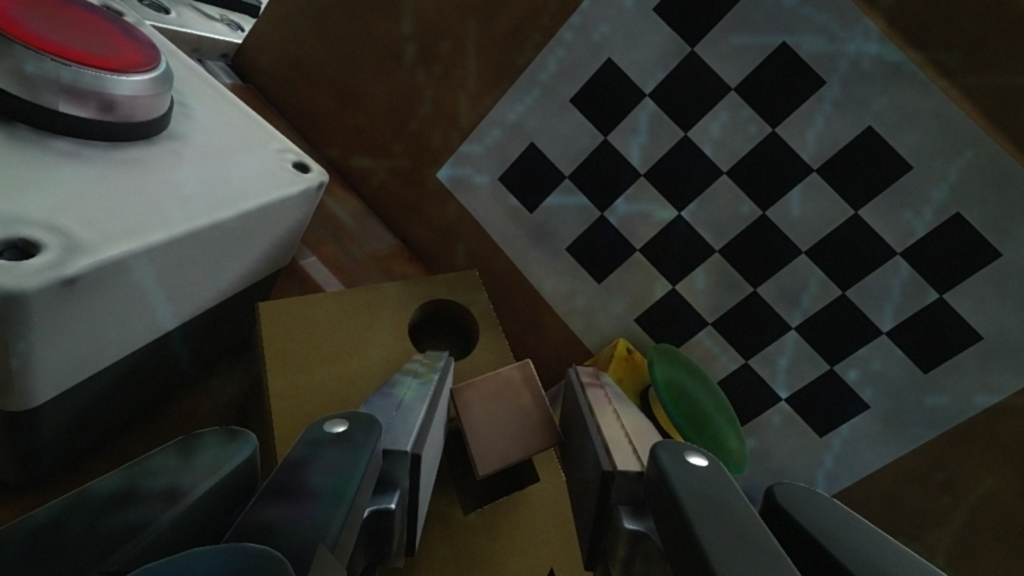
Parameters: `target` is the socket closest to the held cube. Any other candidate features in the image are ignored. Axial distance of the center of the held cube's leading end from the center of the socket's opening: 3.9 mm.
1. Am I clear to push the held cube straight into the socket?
No. Swing the held cube's back end 13° right and 8° up in the image, pivoting on its leading end. Move the held cube 1.8 mm left and 6.3 mm down in the image. Then slide it straight in.
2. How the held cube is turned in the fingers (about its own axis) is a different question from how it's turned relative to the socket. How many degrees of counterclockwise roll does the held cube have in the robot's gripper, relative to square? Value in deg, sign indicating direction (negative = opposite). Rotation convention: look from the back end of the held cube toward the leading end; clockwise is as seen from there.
26
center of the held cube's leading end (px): (500, 426)
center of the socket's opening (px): (488, 454)
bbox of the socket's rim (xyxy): [436, 402, 540, 517]
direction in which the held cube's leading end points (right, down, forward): [-0.09, 0.45, 0.89]
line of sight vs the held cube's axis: 8°
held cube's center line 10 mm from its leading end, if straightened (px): (512, 415)
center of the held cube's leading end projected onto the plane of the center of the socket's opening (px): (496, 430)
